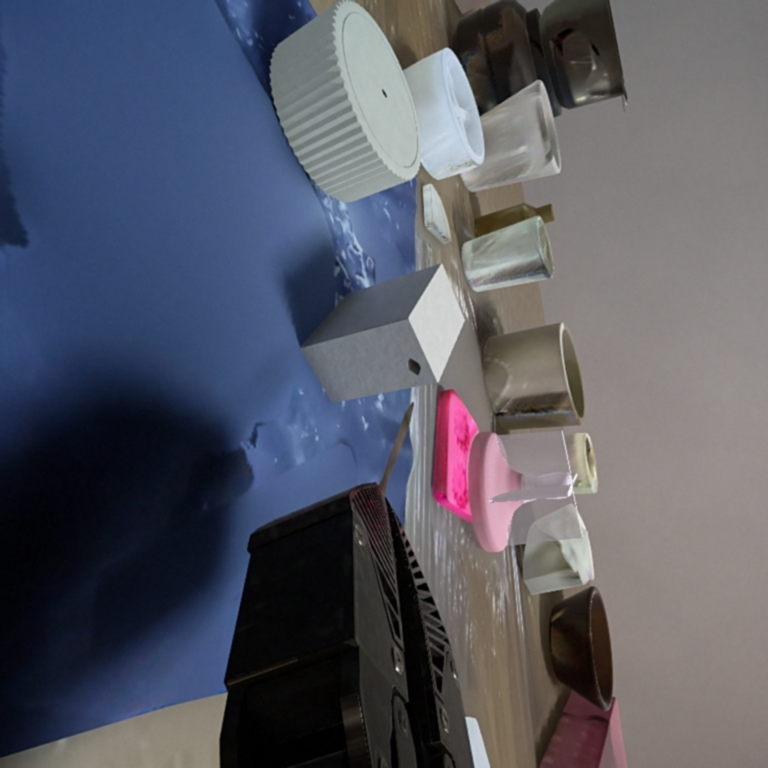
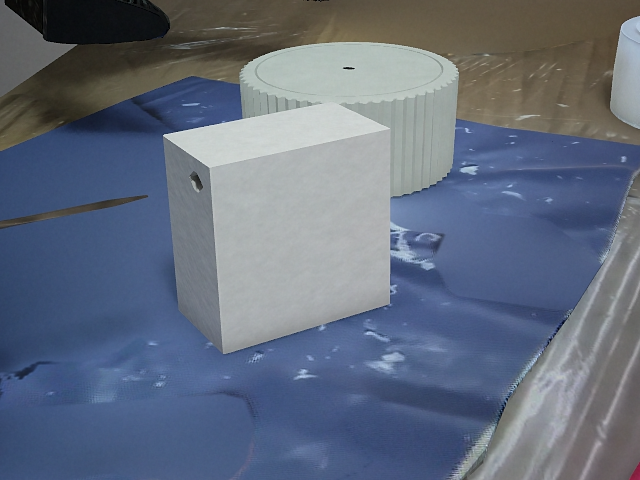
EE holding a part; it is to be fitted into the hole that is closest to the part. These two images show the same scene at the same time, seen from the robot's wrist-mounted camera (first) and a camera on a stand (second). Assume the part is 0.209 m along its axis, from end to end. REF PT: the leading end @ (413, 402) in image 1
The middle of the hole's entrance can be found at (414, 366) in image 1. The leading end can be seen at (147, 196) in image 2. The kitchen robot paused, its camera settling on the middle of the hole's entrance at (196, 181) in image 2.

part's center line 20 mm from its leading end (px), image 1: (401, 435)
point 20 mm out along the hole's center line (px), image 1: (400, 393)
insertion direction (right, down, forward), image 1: [0.32, -0.57, 0.76]
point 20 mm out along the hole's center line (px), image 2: (127, 197)
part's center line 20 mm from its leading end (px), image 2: (74, 210)
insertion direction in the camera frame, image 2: [0.86, -0.23, 0.45]
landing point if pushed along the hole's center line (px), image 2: (206, 182)
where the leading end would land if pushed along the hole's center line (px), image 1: (424, 379)
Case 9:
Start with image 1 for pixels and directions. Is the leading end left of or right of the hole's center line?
right
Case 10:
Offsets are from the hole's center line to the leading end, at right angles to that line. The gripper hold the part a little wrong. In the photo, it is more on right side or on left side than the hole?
Right side
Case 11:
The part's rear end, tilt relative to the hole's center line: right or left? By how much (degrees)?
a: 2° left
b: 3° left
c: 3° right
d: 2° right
c
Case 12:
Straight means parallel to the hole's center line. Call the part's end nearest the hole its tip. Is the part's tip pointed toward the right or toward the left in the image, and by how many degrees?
Toward the left, 3°
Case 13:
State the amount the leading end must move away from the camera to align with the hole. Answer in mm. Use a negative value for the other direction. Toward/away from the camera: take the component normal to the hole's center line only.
-4
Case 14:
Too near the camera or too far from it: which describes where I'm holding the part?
Too far from it.
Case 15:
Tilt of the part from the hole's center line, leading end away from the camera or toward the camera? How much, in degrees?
0°
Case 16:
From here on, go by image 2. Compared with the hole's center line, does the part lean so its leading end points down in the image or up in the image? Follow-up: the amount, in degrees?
1° down
